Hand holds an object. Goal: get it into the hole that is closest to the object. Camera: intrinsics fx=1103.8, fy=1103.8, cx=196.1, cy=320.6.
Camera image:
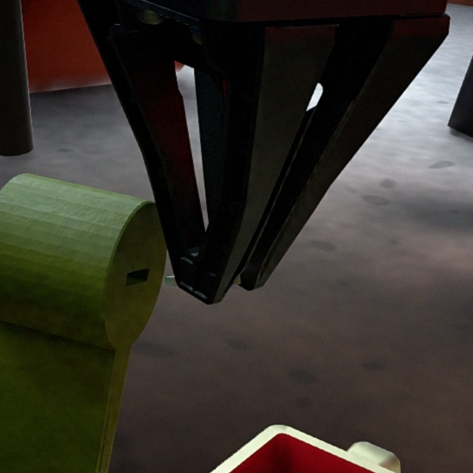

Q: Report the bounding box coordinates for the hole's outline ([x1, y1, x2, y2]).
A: [124, 267, 149, 286]
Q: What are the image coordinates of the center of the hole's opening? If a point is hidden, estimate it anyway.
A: [137, 277]
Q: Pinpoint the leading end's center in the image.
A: [166, 280]
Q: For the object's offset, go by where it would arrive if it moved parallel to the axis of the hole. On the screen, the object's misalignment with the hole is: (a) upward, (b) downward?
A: (a) upward
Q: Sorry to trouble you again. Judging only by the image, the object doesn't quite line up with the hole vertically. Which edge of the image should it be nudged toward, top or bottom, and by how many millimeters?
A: Bottom, 1 mm
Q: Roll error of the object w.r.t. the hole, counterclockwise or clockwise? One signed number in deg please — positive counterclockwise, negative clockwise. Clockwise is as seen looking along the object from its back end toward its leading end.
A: 6
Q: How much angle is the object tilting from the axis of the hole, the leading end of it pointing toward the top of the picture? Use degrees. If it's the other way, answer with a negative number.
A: -14
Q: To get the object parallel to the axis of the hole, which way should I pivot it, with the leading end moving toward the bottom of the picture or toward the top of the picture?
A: up
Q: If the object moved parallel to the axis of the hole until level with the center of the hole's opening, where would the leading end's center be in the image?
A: [140, 273]
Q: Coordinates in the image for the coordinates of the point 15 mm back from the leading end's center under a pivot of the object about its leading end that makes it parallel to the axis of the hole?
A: [220, 293]
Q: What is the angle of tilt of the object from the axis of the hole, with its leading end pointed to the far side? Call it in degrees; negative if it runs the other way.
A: -2
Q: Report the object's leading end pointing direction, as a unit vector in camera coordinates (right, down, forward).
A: [-0.97, 0.01, 0.25]
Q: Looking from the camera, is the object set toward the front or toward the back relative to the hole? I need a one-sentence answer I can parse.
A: It is set toward the back.
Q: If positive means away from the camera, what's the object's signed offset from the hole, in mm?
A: +2 mm
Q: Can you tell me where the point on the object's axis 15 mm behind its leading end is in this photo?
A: [222, 278]
